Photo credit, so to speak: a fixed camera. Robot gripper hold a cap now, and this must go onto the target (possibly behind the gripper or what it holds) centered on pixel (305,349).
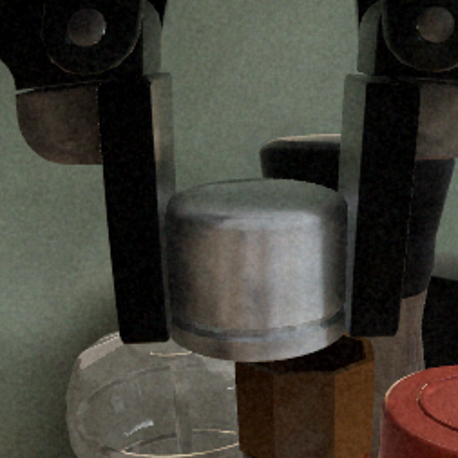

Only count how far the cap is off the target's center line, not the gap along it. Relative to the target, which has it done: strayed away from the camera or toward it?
toward
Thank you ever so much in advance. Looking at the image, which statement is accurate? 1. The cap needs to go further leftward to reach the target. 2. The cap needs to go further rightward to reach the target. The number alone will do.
2
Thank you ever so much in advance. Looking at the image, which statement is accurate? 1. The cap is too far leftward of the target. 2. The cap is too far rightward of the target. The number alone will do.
1
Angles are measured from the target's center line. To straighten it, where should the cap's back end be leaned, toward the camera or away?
It should be leaned away from the camera.
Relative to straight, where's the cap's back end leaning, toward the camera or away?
It's leaning toward the camera.
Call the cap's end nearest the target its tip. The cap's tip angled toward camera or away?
away
